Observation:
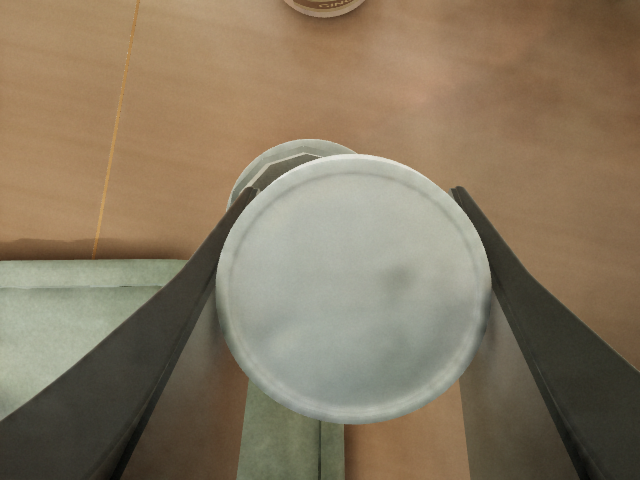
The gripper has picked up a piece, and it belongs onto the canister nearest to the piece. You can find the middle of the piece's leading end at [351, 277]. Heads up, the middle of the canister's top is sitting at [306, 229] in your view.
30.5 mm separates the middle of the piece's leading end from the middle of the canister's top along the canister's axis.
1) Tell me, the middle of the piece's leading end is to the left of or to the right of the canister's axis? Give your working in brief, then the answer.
Leading end at [351, 277], canister at [306, 229]
Gap along the axis ≈ 30.5 mm
Pushed straight on, it lands at [351, 254]
Its miss has a component of 45.1 px to the right
Scale that way ≈ 4.58 px/mm
Offset = 45.1 / 4.58 = 9.8 mm
Final answer: Right

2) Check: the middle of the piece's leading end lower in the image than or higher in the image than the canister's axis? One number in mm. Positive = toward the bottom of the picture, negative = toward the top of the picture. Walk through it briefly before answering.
Leading end at [351, 277], canister at [306, 229]
Gap along the axis ≈ 30.5 mm
Pushed straight on, it lands at [351, 254]
Its miss has a component of 25.8 px toward the bottom of the picture
Scale that way ≈ 4.56 px/mm
Offset = 25.8 / 4.56 = 5.7 mm
Final answer: +5.7

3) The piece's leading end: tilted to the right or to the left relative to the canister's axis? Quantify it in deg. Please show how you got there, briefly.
Leading end at [351, 277]
10 mm back along its center line: [351, 294]
If it were straight, that would be at [351, 288]
The difference has a component of 0.0 px to the right
At about 6.56 px/mm, that's 0.0 / 6.56 = 0.0 mm
Its rear end leans asin(0.0 / 10) = 0° that way
Final answer: 0°

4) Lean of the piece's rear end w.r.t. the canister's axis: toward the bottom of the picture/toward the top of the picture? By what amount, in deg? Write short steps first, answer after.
Leading end at [351, 277]
10 mm back along its center line: [351, 294]
If it were straight, that would be at [351, 288]
The difference has a component of 5.9 px toward the bottom of the picture
At about 6.46 px/mm, that's 5.9 / 6.46 = 0.9 mm
Its rear end leans asin(0.9 / 10) = 5° that way, so its leading end points toward the top of the picture
Final answer: 5° down

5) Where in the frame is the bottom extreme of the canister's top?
[306, 309]

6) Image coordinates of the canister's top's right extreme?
[388, 229]

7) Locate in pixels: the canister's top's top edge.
[306, 146]

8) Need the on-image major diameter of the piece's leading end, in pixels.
247

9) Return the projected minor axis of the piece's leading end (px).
237

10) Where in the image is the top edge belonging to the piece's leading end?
[352, 153]

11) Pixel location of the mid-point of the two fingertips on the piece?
[348, 196]

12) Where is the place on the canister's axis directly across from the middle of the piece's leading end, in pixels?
[293, 244]
